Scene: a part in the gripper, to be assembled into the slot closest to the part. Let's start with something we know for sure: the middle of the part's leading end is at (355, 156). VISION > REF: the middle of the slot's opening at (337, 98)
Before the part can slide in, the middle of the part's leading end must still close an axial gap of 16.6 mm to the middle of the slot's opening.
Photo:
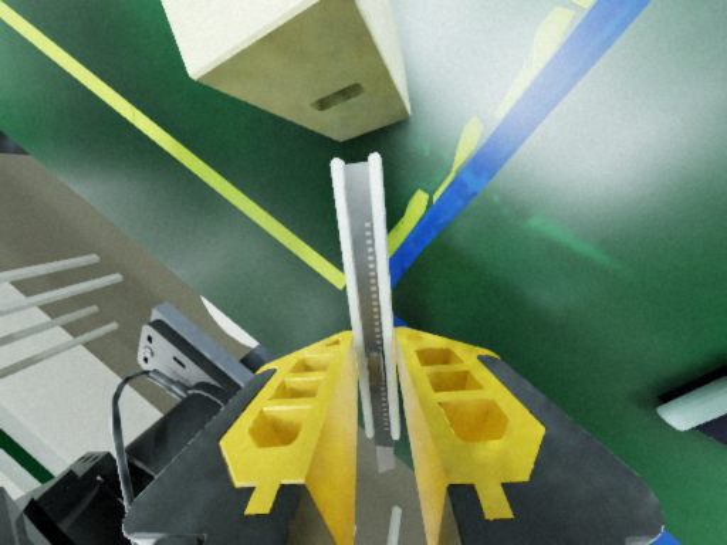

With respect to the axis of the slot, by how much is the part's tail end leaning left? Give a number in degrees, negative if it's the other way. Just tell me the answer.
7

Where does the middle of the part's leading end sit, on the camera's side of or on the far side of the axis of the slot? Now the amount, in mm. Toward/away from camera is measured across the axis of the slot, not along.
Camera's side, 1.5 mm

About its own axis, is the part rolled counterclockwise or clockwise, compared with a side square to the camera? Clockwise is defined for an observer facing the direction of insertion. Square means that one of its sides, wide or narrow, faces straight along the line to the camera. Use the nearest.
Counterclockwise

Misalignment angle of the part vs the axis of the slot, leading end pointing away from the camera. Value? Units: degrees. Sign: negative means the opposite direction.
-1

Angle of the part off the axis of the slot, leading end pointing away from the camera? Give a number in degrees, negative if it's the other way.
-1

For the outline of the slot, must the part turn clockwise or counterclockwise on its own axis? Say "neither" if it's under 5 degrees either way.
Counterclockwise

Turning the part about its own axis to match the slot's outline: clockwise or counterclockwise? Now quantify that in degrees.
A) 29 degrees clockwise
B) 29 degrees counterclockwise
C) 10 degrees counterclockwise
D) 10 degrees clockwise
C

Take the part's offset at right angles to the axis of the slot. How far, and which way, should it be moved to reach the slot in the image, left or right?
1.6 mm left

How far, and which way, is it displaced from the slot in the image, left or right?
1.6 mm right

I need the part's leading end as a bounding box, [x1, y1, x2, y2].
[328, 151, 381, 161]

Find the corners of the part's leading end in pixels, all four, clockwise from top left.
(328, 158), (379, 151), (381, 155), (334, 161)

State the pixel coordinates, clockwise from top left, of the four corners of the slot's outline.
(307, 104), (358, 81), (366, 92), (320, 112)

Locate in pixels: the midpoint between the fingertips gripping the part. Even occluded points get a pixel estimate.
(373, 338)

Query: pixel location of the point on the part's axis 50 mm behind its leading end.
(370, 303)

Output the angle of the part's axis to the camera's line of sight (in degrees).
81 degrees

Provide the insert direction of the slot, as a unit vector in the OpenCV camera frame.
[-0.22, -0.93, -0.28]

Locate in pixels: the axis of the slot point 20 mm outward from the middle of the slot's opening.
(353, 170)

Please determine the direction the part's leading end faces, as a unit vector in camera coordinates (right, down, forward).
[-0.10, -0.95, -0.31]

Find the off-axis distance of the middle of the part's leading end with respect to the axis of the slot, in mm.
2.3 mm
